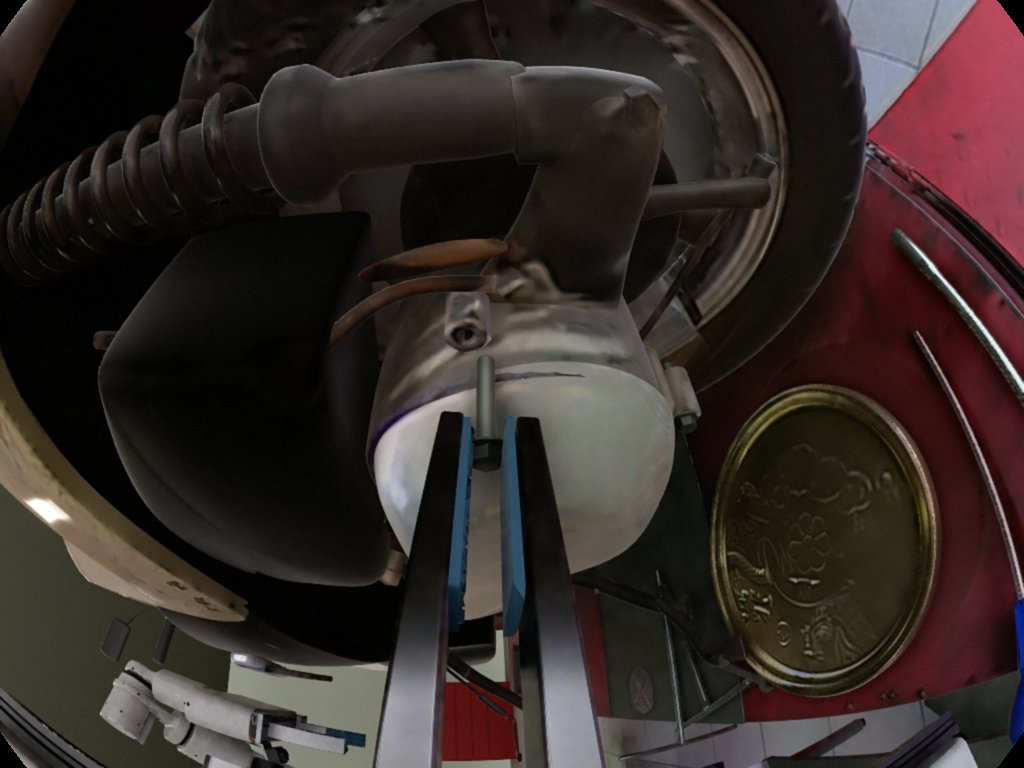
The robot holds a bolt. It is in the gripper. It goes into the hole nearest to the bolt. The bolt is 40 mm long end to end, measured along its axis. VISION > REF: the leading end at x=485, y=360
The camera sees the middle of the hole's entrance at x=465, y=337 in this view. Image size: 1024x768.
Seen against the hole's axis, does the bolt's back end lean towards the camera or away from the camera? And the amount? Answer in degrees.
0°
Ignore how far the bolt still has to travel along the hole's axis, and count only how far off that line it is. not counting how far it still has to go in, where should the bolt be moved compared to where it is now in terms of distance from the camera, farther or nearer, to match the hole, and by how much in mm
nearer, 4.0 mm
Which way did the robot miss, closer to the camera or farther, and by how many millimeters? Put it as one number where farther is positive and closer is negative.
+4.0 mm
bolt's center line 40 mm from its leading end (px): x=486, y=465
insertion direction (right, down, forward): [-0.05, -0.77, 0.64]
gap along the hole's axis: 6.9 mm
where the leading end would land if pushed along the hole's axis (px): x=485, y=345
